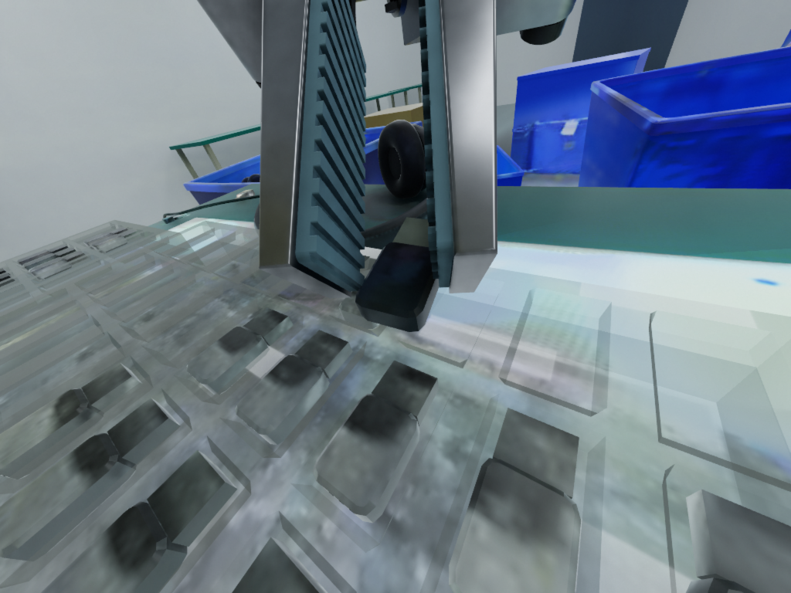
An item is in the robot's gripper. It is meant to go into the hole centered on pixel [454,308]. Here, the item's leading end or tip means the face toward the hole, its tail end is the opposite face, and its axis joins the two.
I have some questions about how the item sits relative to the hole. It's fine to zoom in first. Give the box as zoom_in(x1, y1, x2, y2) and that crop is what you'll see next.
zoom_in(250, 210, 620, 580)
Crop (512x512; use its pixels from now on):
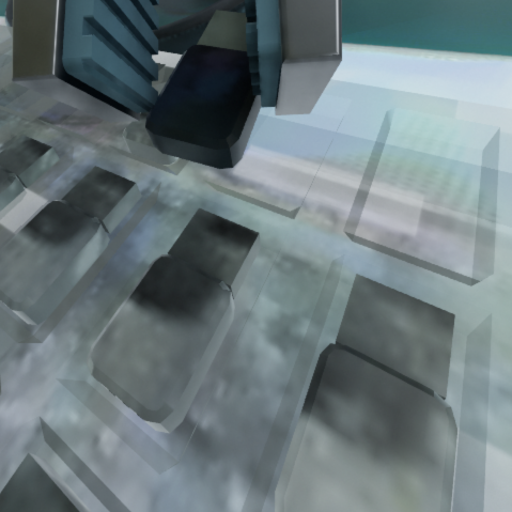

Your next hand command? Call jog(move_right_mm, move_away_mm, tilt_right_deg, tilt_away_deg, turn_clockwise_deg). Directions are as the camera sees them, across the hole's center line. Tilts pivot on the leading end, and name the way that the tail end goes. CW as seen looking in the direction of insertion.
jog(10.3, 7.6, -2, 13, 8)

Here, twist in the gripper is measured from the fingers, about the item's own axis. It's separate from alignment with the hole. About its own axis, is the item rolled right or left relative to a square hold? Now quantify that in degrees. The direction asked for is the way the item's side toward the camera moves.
left, 18.1°

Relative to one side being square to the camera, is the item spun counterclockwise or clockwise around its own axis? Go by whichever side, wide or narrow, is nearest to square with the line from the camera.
clockwise

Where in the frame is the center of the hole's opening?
(282, 136)

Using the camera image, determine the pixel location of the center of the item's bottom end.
(223, 93)

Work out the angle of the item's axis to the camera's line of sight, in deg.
41.5°

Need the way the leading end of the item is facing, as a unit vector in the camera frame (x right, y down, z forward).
[0.15, 0.60, 0.79]

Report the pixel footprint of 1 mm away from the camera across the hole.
3.2

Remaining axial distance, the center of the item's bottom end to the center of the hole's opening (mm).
18.3 mm

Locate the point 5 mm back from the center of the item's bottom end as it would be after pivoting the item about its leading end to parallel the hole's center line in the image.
(219, 69)

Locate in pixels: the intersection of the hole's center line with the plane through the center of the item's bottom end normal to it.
(279, 63)

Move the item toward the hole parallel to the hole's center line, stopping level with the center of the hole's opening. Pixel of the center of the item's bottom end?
(235, 166)
